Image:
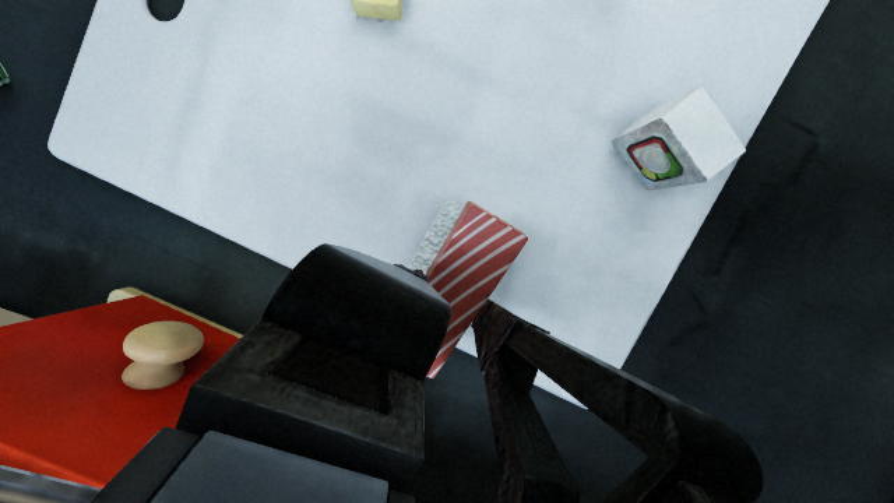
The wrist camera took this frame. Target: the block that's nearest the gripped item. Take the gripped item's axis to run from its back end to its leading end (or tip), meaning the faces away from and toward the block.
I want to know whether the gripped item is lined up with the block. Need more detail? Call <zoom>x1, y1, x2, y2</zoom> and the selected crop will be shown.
<zoom>330, 200, 600, 470</zoom>
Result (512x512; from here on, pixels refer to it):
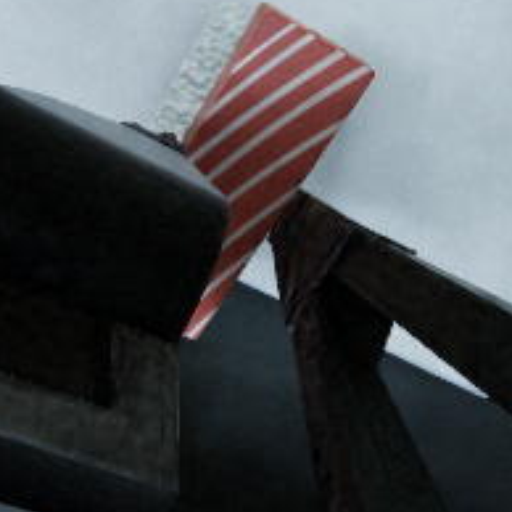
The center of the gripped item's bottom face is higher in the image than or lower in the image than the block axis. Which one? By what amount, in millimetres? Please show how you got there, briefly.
Leading end at (225, 171), block at (215, 146)
Gap along the axis ≈ 21.8 mm
Pushed straight on, it lands at (224, 152)
Its miss has a component of 5.9 px toward the bottom of the picture
Scale that way ≈ 3.65 px/mm
Offset = 5.9 / 3.65 = 1.6 mm
Final answer: 1.6 mm lower
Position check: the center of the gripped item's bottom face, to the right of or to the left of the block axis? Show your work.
Leading end at (225, 171), block at (215, 146)
Gap along the axis ≈ 21.8 mm
Pushed straight on, it lands at (224, 152)
Its miss has a component of 9.6 px to the right
Scale that way ≈ 3.68 px/mm
Offset = 9.6 / 3.68 = 2.6 mm
Final answer: Right
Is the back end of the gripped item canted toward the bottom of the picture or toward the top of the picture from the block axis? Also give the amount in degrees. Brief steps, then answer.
Leading end at (225, 171)
10 mm back along its center line: (227, 193)
If it were straight, that would be at (225, 182)
The difference has a component of 12.1 px toward the bottom of the picture
At about 4.67 px/mm, that's 12.1 / 4.67 = 2.6 mm
Its back end leans asin(2.6 / 10) = 15° that way, so its leading end points toward the top of the picture
Final answer: 15° down
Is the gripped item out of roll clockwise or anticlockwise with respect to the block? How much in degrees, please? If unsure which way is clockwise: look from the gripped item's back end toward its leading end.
1° anticlockwise
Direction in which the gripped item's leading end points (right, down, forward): [-0.04, -0.34, 0.94]
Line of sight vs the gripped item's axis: 28°
